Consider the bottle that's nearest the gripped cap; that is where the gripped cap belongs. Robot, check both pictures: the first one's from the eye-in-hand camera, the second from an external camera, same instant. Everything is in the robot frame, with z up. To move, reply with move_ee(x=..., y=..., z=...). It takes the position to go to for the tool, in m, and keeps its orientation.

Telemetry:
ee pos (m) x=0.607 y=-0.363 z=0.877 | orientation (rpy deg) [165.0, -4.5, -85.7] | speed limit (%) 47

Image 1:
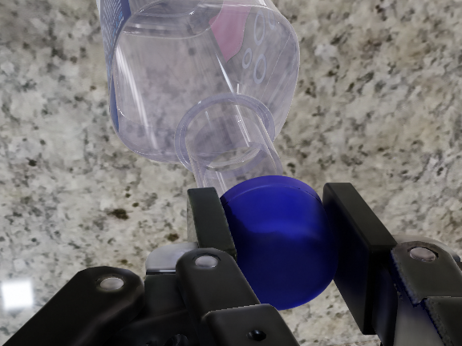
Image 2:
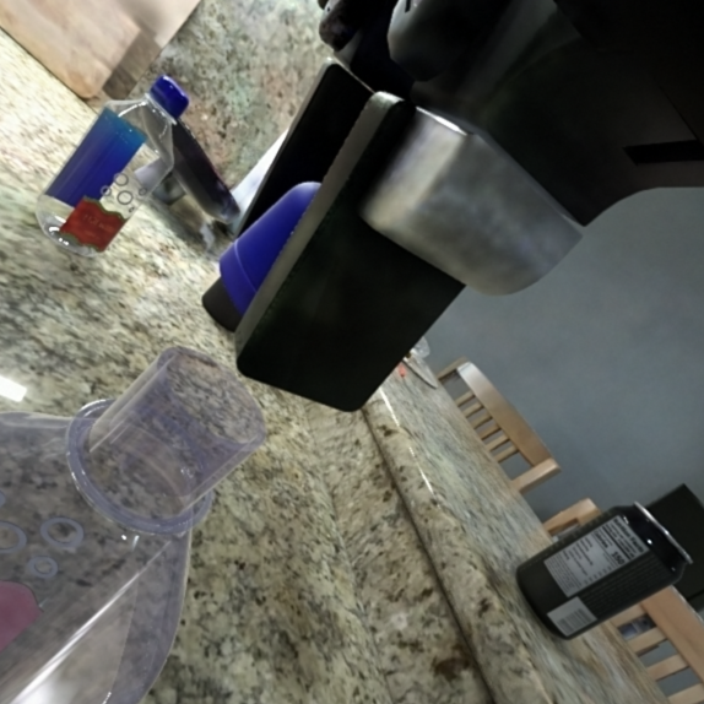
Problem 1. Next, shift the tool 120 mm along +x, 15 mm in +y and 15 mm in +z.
move_ee(x=0.727, y=-0.348, z=0.892)
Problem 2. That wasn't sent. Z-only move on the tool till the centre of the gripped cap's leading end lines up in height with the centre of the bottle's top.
move_ee(x=0.607, y=-0.363, z=0.857)
